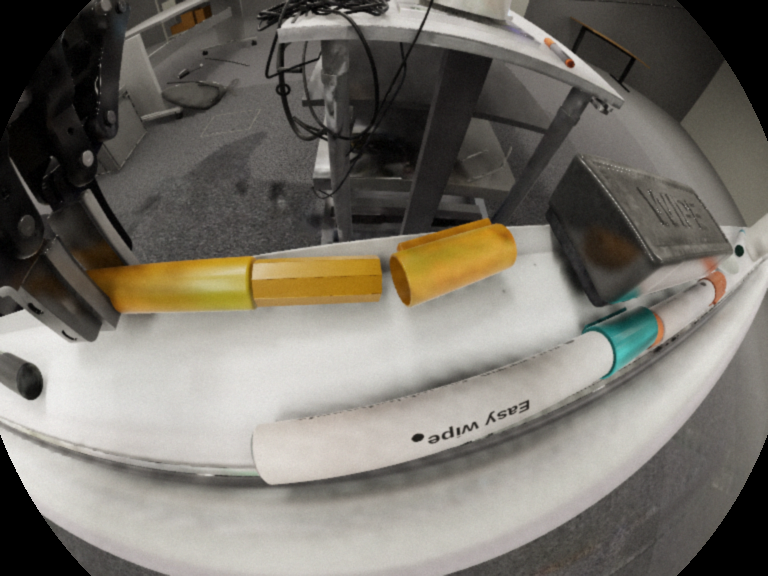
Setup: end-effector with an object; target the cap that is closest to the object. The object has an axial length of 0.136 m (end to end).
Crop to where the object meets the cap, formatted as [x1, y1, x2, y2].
[180, 150, 440, 410]
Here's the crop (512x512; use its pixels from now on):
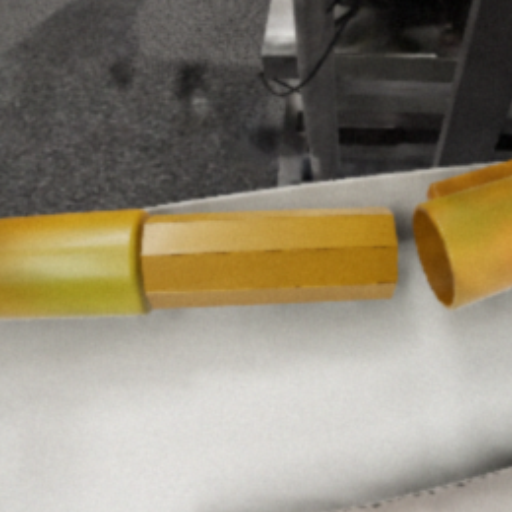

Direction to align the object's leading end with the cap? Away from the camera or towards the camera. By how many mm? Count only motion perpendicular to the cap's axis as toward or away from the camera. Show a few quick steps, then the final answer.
Leading end at (388, 252), cap at (433, 258)
Gap along the axis ≈ 5.1 mm
Pushed straight in, it lands at (420, 242)
Its miss has a component of 7.1 px away from the camera
Scale that way ≈ 1.74 px/mm
Offset = 7.1 / 1.74 = 4.1 mm
Final answer: 4.1 mm towards

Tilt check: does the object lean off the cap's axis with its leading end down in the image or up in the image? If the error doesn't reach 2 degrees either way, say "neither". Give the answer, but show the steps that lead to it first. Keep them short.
Leading end at (388, 252)
50 mm back along its center line: (64, 266)
If it were straight, that would be at (79, 355)
The difference has a component of 89.6 px up in the image
At about 6.62 px/mm, that's 89.6 / 6.62 = 13.5 mm
Its tail end leans asin(13.5 / 50) = 16° that way, so its leading end points down in the image
Final answer: Down

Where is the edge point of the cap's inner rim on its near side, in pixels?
(447, 254)

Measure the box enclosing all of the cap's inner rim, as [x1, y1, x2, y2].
[413, 209, 454, 306]

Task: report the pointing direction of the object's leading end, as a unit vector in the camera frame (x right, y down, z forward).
[0.98, -0.04, 0.21]
